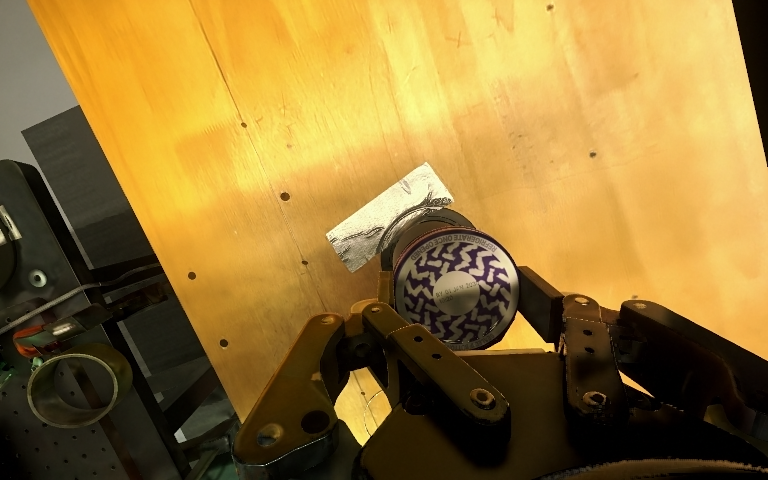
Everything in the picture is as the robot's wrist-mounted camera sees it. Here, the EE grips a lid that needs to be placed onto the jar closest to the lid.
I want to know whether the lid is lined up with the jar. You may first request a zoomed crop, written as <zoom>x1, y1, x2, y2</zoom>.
<zoom>310, 130, 580, 400</zoom>
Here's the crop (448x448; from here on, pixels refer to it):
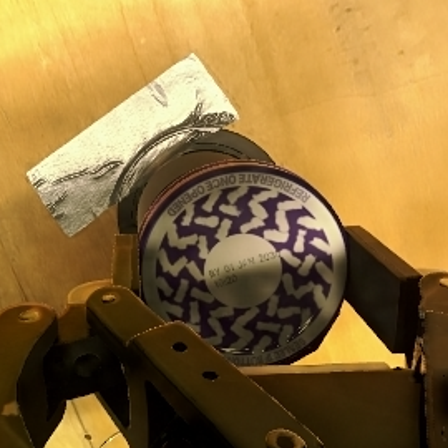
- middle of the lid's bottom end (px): (237, 262)
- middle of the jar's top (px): (256, 294)
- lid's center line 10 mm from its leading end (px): (244, 273)
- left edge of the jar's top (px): (170, 294)
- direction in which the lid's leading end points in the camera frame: [0.02, -0.17, 0.99]
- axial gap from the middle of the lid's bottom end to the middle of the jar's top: 14 mm
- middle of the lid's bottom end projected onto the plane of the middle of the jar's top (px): (229, 250)

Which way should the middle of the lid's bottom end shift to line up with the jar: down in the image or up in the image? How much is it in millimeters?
down, 16 mm

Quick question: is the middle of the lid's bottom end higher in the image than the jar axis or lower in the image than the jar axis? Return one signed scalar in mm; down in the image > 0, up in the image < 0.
-16

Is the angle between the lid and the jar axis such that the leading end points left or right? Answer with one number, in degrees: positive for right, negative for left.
0
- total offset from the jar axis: 19 mm
